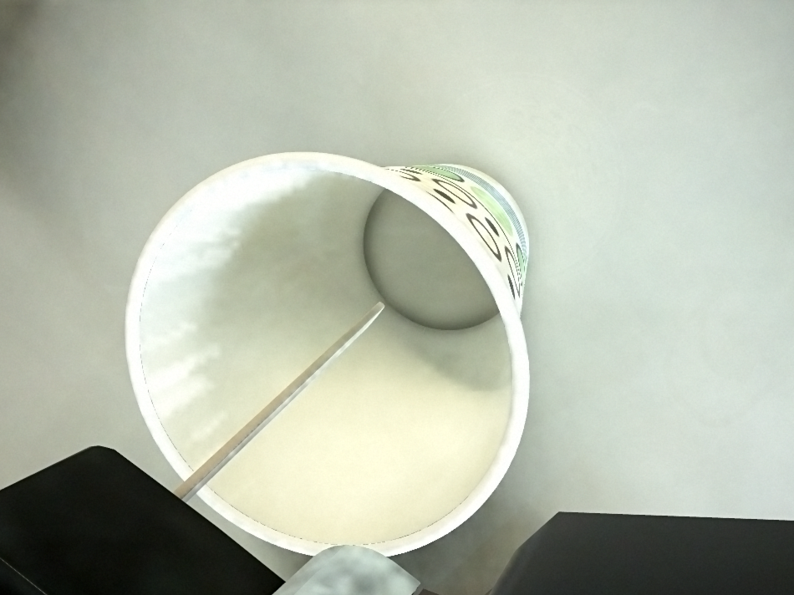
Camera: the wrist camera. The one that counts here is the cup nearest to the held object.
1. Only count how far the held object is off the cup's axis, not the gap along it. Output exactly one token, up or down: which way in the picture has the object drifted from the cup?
up
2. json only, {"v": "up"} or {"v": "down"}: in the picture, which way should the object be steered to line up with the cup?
{"v": "down"}
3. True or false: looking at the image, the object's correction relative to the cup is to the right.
False
